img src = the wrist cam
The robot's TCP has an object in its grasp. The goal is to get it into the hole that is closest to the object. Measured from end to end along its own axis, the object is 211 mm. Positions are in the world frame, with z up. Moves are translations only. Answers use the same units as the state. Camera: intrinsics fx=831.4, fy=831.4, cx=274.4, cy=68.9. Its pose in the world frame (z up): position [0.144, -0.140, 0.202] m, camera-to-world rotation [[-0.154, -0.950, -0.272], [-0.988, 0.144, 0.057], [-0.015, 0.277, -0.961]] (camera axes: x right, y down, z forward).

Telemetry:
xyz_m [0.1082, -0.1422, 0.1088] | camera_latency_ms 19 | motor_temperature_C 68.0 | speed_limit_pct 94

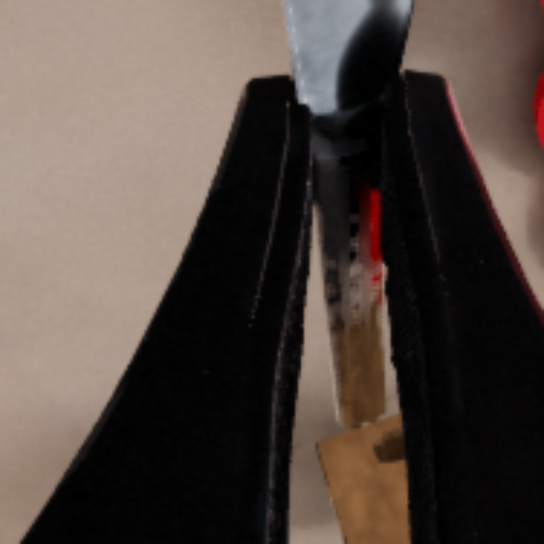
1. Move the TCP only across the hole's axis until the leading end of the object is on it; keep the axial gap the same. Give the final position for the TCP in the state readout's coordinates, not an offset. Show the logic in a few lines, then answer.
Now at [0.1082, -0.1422, 0.1088]
Move by [0.0011, -0.0084, -0.0021]
x: 0.1082 + 0.0011 = 0.1093
y: -0.1422 - 0.0084 = -0.1506
z: 0.1088 - 0.0021 = 0.1067
Answer: [0.1093, -0.1506, 0.1067]
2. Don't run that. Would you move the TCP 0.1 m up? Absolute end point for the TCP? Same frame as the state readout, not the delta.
[0.1082, -0.1422, 0.2088]
